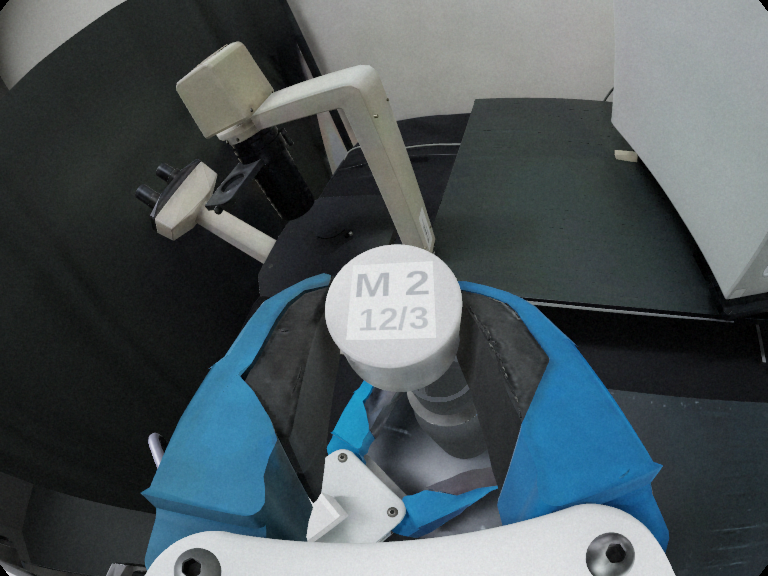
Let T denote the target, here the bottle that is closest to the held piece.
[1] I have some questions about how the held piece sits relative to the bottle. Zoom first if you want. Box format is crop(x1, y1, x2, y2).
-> crop(320, 230, 540, 450)
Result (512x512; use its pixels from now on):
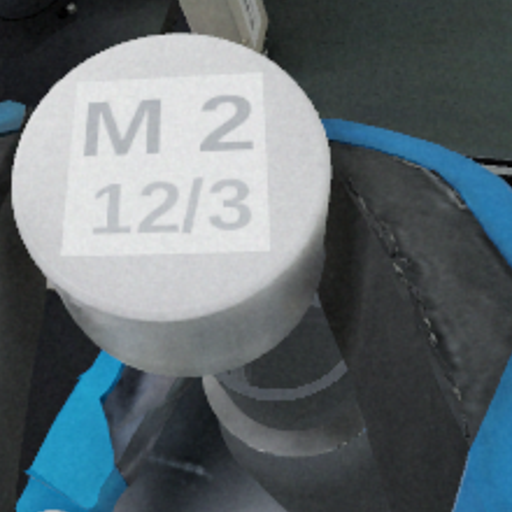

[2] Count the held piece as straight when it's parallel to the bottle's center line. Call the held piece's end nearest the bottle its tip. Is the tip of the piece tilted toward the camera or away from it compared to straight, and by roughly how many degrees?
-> Away from the camera, 9.5°
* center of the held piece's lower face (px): [188, 243]
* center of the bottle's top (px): [281, 314]
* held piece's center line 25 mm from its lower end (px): [168, 168]
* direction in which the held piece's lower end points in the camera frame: [0.15, 0.50, 0.86]
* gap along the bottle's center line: 36.5 mm
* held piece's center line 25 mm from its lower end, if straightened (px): [138, 151]
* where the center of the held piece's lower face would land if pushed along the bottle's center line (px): [236, 329]
